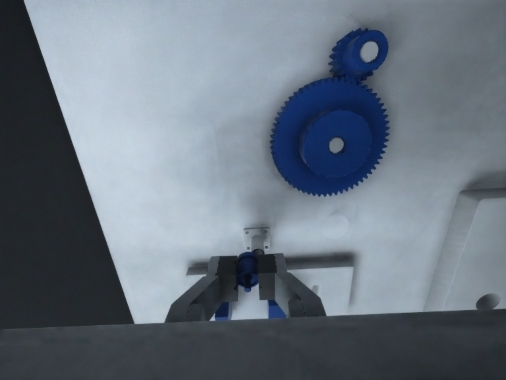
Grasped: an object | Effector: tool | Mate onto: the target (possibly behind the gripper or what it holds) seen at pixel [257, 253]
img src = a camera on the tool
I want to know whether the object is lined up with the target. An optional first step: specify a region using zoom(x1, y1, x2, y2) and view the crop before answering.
zoom(200, 230, 300, 330)
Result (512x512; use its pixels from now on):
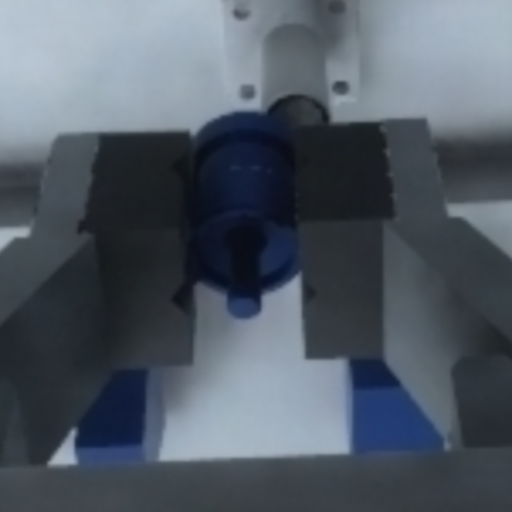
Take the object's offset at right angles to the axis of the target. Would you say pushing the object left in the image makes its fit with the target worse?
Yes
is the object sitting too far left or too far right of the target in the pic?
too far left
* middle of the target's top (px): [296, 121]
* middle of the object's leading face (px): [246, 156]
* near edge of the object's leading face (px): [244, 108]
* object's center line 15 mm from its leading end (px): [245, 256]
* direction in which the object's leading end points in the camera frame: [-0.01, -0.39, 0.92]
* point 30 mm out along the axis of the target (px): [308, 323]
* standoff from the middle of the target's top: 4.5 mm
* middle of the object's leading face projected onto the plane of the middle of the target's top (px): [246, 132]
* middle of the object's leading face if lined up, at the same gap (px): [297, 146]
